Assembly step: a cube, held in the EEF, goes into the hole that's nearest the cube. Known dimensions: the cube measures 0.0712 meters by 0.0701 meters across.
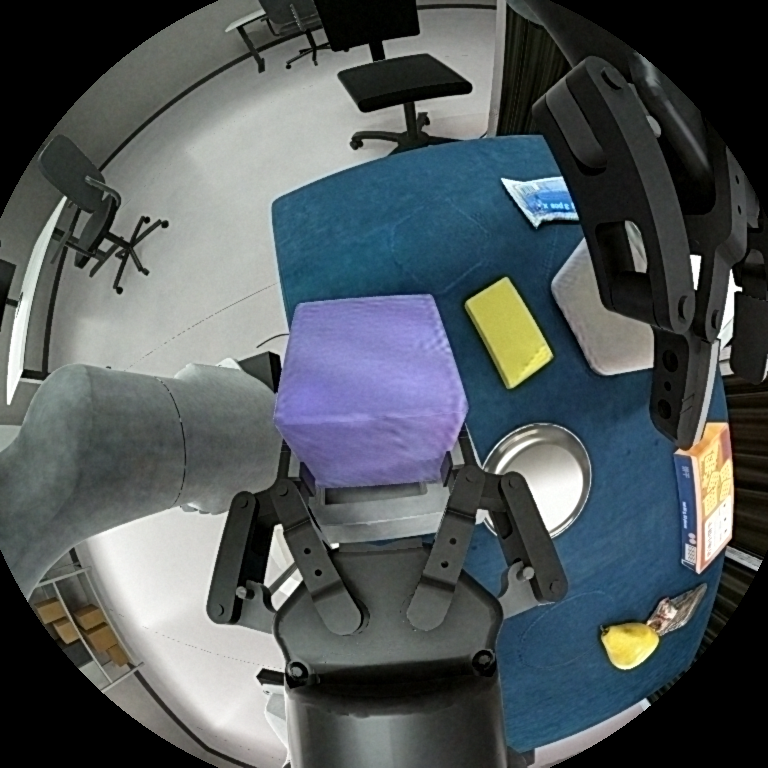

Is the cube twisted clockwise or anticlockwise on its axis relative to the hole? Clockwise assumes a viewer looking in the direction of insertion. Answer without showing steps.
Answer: clockwise
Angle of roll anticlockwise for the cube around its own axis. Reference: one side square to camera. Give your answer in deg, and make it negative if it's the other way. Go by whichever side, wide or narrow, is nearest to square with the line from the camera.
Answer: -2
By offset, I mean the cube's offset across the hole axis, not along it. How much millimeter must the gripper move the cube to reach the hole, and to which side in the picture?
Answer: 7 mm to the left
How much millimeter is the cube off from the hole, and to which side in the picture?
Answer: 7 mm to the right
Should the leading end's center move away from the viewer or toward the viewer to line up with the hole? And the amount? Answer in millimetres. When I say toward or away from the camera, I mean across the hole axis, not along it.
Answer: 3 mm away
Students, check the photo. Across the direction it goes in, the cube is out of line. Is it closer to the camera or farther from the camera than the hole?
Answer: Closer
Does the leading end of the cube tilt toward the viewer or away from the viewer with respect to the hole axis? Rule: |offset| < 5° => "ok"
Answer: away
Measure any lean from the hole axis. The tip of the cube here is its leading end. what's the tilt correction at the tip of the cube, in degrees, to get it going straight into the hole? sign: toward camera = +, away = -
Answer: +10°
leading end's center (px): [374, 430]
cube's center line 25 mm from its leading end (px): [372, 408]
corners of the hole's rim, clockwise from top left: [319, 420], [409, 411], [428, 493], [315, 505]
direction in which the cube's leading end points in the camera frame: [0.02, 0.62, 0.78]
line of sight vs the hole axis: 35°
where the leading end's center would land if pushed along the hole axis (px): [377, 457]
